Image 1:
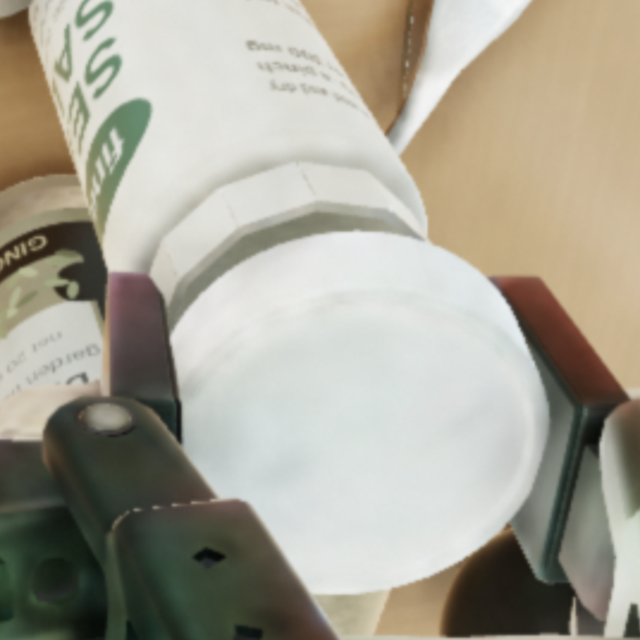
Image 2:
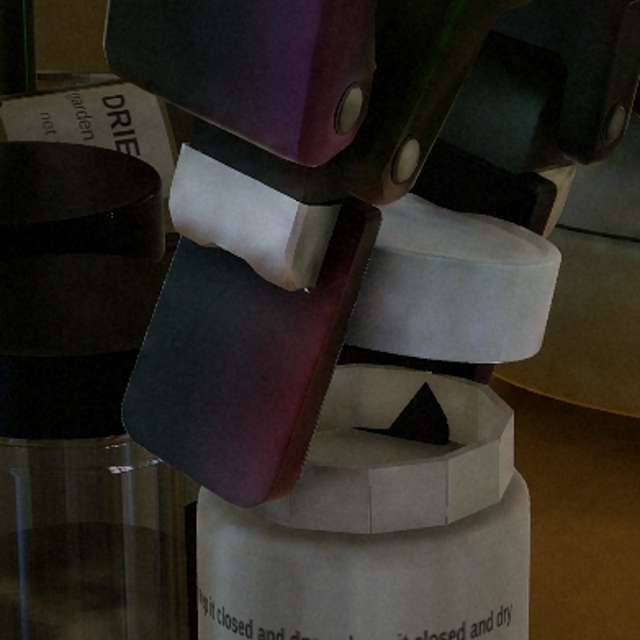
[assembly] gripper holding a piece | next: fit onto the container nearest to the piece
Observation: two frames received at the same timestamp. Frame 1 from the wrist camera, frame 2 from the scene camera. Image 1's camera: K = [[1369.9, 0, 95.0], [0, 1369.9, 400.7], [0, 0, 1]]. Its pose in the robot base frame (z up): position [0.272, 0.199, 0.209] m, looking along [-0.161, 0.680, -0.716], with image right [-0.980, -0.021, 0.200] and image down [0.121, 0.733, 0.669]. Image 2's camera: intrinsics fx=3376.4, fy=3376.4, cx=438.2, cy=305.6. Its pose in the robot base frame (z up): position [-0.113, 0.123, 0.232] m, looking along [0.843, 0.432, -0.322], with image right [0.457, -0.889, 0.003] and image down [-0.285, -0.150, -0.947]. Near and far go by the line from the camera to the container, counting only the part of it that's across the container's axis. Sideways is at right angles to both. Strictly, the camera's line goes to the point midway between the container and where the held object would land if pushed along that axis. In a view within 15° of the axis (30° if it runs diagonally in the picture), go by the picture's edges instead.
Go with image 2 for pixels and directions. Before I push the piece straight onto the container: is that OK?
No. Tilt the piece's tail end 12° left and 7° closer to the camera, pivoting on its leading end. Then guide it straight on.
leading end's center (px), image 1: (338, 390)
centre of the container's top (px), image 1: (301, 324)
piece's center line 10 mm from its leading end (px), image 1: (351, 444)
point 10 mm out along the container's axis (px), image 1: (327, 378)
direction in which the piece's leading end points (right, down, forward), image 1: [0.01, -0.58, 0.81]
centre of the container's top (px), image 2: (363, 414)
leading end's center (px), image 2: (368, 312)
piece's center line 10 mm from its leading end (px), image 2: (386, 230)
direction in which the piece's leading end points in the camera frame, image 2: [-0.21, 0.96, 0.19]
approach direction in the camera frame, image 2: [0.00, 0.95, 0.32]
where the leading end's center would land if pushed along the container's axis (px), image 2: (368, 416)
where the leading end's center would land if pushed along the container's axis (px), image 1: (303, 318)
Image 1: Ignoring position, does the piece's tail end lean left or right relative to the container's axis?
left
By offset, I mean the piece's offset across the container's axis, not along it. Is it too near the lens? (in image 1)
Yes
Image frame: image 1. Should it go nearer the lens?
No
